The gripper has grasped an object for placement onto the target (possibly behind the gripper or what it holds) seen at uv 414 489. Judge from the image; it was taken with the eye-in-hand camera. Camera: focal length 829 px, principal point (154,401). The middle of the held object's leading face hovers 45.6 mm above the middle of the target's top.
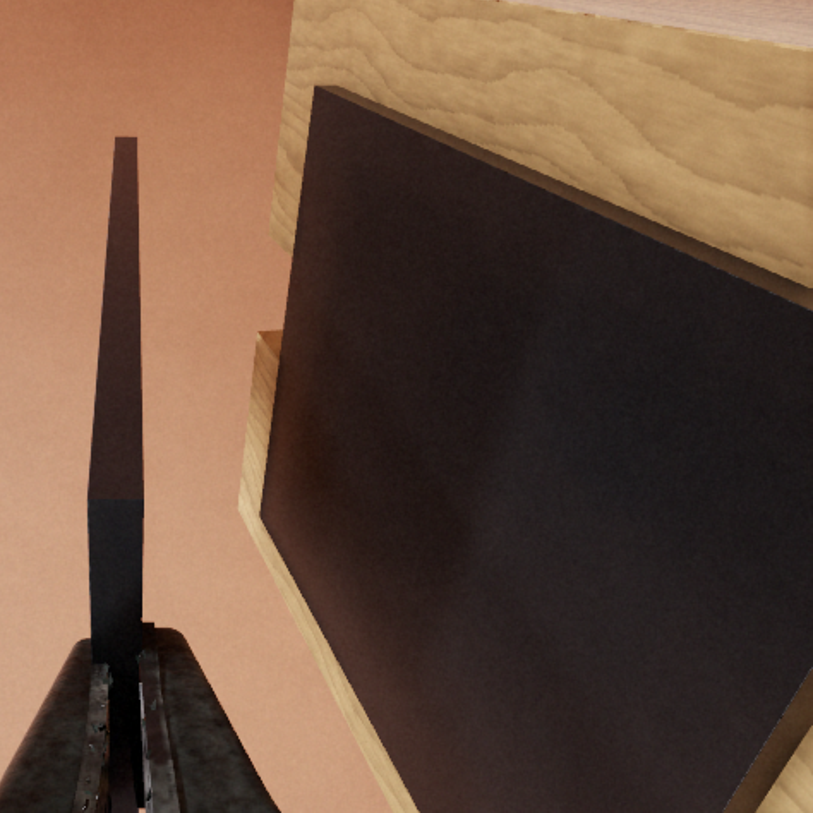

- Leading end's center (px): (136,522)
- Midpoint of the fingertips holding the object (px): (121,681)
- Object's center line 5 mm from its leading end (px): (109,522)
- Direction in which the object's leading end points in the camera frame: [1.00, 0.01, 0.03]
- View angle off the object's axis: 89.5°
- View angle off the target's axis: 61.0°
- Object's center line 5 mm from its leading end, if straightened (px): (110,525)
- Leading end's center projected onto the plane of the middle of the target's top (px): (358,497)

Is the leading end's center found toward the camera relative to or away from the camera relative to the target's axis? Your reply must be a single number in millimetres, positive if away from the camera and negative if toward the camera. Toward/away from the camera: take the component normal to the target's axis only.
22.6

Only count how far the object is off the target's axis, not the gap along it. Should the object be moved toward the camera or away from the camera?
toward the camera

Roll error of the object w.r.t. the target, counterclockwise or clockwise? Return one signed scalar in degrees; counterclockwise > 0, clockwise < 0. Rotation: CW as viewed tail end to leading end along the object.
-0.9

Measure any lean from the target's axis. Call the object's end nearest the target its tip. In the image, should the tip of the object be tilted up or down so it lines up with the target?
up

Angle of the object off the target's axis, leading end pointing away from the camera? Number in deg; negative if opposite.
-9.8

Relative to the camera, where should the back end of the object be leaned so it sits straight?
Toward the camera
